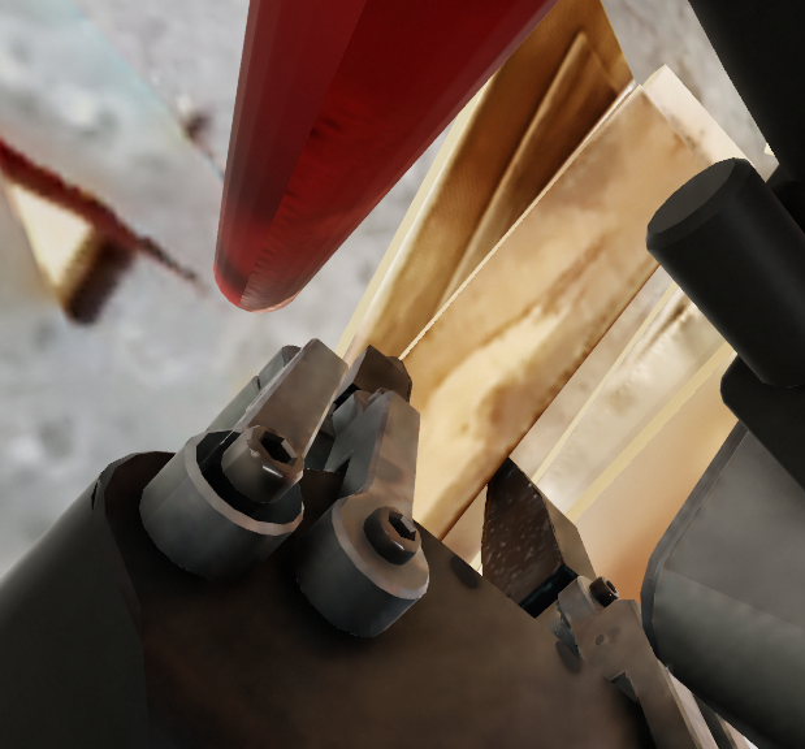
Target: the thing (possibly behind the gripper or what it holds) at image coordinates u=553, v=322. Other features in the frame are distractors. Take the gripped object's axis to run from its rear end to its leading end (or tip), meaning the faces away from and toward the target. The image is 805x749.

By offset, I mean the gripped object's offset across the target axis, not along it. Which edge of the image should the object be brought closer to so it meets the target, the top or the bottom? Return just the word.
top
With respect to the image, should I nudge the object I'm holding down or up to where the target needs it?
up
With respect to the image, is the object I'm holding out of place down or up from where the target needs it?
down
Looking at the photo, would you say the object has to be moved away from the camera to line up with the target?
Yes
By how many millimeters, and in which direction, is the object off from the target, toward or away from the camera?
23 mm toward the camera
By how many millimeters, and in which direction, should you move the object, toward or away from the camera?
23 mm away from the camera
